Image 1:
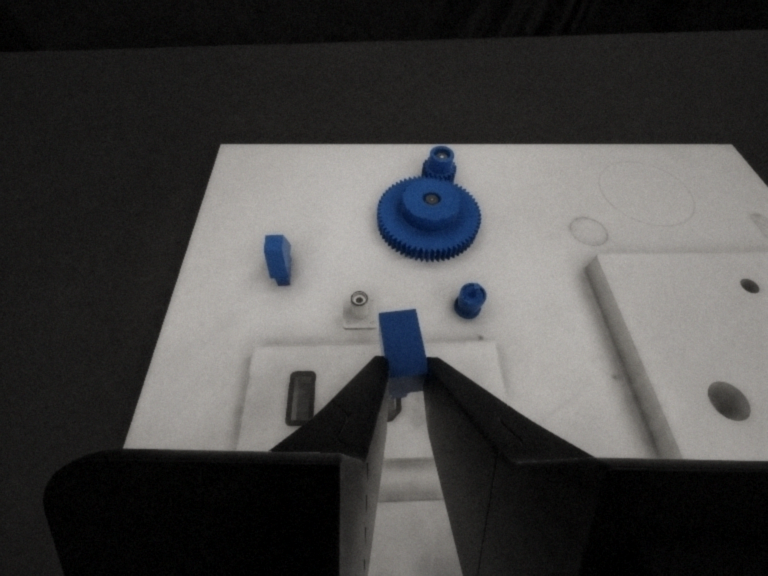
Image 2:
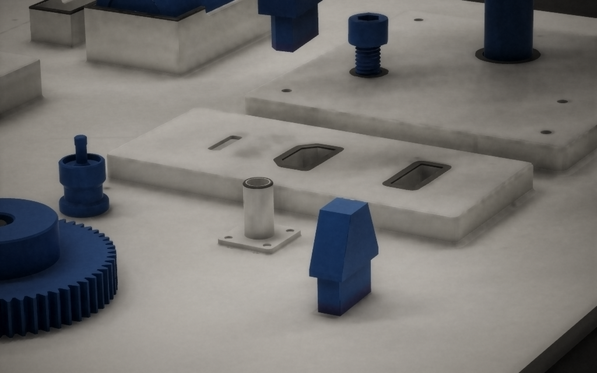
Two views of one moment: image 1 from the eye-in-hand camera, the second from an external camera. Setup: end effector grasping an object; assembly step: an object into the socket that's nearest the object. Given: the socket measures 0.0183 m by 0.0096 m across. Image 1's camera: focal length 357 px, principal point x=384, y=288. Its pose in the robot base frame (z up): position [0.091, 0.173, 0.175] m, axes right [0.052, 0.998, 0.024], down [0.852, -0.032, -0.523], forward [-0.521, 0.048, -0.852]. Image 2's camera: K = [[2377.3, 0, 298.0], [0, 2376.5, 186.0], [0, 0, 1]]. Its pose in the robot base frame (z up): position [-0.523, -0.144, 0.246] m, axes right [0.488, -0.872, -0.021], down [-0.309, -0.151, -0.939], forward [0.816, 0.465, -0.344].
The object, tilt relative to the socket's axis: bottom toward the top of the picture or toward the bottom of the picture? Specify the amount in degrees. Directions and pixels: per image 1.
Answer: 1° down
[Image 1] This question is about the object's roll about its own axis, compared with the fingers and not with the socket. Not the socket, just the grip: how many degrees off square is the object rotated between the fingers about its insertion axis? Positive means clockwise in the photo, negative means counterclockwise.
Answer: -8°
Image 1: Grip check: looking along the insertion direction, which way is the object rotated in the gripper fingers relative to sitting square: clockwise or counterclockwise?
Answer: Counterclockwise
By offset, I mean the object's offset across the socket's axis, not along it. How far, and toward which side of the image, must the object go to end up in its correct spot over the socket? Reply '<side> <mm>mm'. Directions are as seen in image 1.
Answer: left 4.2mm
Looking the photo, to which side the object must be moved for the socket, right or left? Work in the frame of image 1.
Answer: Left
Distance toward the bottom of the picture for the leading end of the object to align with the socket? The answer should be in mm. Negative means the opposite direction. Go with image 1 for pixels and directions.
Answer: -1.2
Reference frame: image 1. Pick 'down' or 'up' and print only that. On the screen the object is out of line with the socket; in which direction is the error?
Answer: down
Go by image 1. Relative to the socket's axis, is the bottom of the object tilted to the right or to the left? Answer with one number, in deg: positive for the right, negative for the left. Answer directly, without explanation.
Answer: +1
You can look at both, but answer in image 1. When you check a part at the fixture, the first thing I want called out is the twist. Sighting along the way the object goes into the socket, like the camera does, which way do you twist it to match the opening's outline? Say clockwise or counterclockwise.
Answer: clockwise
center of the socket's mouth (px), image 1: x=384, y=394
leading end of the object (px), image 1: x=398, y=373
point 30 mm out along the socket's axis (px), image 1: x=386, y=373
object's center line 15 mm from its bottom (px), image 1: x=400, y=357
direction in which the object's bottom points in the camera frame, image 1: [-0.01, 0.54, 0.84]
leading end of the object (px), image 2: x=293, y=42
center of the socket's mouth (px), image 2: x=305, y=156
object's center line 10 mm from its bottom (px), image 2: x=292, y=9
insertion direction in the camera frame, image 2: [0.02, 0.94, 0.34]
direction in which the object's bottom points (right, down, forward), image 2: [0.02, 0.93, 0.37]
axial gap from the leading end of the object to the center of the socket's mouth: 33.8 mm
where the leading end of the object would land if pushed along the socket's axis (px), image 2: x=296, y=152
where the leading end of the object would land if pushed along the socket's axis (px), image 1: x=394, y=397
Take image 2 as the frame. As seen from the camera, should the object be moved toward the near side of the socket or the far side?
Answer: near
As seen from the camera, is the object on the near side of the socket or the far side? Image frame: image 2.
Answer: far
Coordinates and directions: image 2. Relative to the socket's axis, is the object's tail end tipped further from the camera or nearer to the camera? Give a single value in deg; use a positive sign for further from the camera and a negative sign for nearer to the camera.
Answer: -1
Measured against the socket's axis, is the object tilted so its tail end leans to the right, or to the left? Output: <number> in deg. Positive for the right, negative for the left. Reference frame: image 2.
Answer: 0
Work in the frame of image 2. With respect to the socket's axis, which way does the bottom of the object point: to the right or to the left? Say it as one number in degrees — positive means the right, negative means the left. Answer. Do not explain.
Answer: 0
